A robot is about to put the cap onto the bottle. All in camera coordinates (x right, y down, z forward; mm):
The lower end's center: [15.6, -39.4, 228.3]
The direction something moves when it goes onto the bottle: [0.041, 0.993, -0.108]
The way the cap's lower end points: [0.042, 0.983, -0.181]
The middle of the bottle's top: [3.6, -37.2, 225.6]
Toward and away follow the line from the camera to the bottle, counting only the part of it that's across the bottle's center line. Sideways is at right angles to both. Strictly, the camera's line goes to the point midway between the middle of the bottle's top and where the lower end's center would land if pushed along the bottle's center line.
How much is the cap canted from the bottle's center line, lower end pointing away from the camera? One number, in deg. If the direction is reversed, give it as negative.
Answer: -4
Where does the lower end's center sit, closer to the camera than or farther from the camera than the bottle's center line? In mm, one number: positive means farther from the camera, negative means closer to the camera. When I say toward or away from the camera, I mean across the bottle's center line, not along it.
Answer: 3.1
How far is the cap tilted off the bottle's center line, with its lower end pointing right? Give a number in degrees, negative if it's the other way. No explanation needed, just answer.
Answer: 0
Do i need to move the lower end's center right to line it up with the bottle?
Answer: no
